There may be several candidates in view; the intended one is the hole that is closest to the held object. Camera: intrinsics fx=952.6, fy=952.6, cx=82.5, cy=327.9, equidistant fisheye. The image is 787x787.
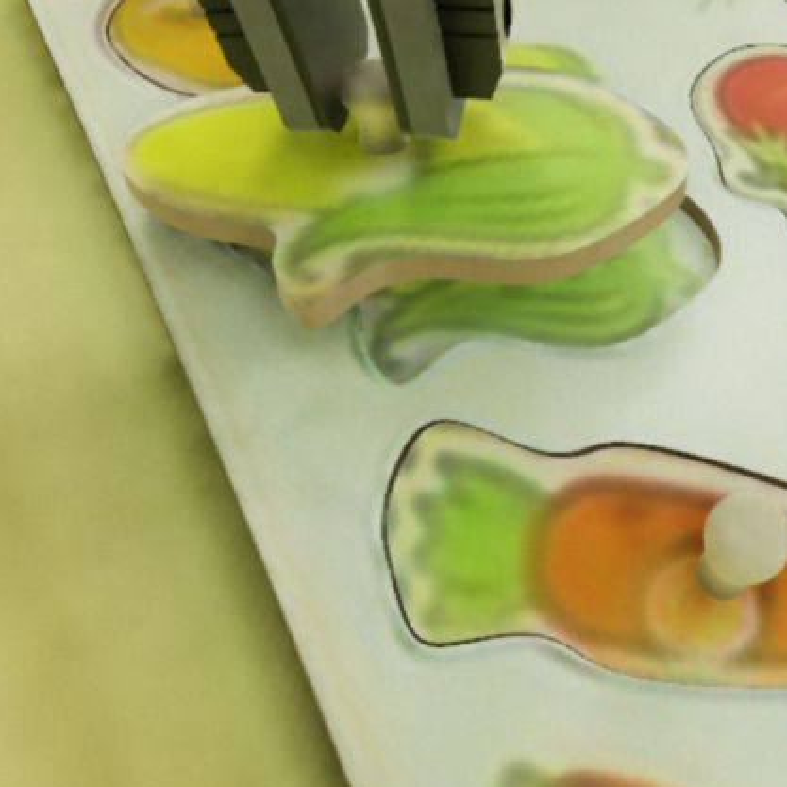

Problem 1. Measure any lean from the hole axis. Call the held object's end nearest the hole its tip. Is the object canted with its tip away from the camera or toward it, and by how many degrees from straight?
Tip toward the camera, 5°
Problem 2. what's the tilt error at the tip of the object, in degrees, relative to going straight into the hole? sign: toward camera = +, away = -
+5°
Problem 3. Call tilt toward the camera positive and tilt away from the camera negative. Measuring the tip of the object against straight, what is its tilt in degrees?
+5°
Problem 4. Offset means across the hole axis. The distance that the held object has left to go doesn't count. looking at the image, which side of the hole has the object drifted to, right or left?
left
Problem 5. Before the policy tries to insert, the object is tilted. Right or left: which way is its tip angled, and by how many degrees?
Right, 5 degrees
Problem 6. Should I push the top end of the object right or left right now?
Right
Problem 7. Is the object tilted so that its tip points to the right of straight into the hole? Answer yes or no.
yes
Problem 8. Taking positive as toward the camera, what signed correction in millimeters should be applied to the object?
-4.8 mm
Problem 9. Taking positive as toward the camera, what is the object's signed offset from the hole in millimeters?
+4.8 mm
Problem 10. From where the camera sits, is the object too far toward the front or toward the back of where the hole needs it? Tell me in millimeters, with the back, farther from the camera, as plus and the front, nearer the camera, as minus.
-4.8 mm
